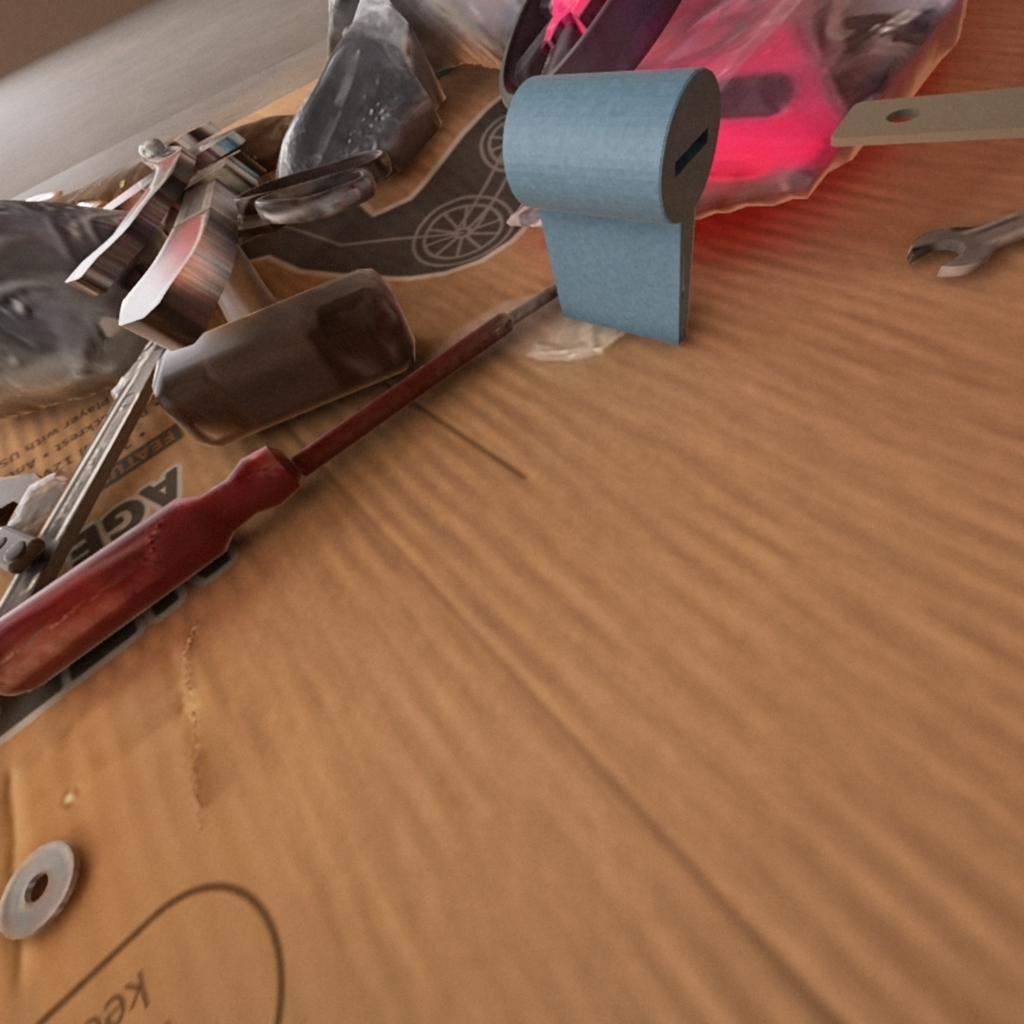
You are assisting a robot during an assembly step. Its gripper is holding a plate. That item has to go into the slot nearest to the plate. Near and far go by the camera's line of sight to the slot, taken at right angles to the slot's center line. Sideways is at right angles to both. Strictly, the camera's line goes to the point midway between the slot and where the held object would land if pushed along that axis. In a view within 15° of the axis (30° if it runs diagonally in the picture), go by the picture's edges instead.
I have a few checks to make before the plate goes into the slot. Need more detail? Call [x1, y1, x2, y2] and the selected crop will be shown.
[434, 0, 1024, 590]
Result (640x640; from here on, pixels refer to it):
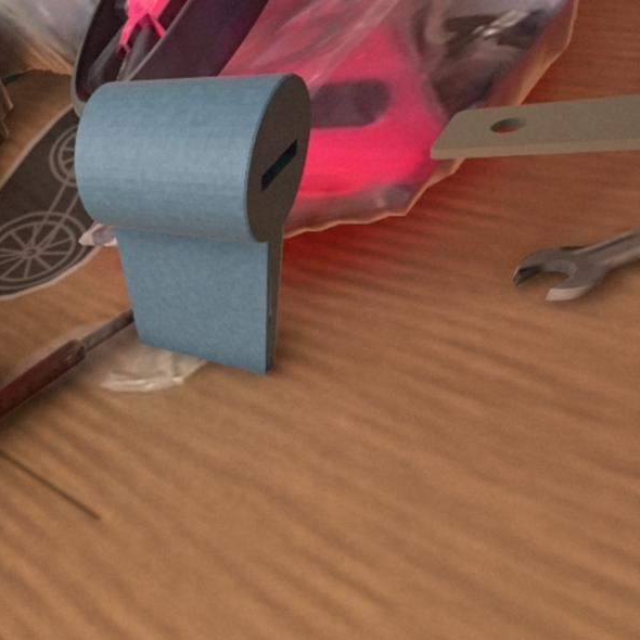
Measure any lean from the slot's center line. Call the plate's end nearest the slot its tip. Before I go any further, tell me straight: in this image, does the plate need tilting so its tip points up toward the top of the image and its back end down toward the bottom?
Yes
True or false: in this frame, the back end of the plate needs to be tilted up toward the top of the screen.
False
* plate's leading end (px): (442, 134)
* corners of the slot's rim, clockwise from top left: (297, 136), (296, 154), (261, 193), (261, 176)
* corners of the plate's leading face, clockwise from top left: (457, 110), (455, 120), (427, 159), (428, 150)
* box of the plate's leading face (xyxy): [427, 110, 457, 159]
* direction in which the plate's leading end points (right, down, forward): [-0.76, -0.35, 0.55]
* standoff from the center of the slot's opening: 32.9 mm
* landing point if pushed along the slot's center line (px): (285, 133)
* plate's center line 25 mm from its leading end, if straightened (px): (597, 135)
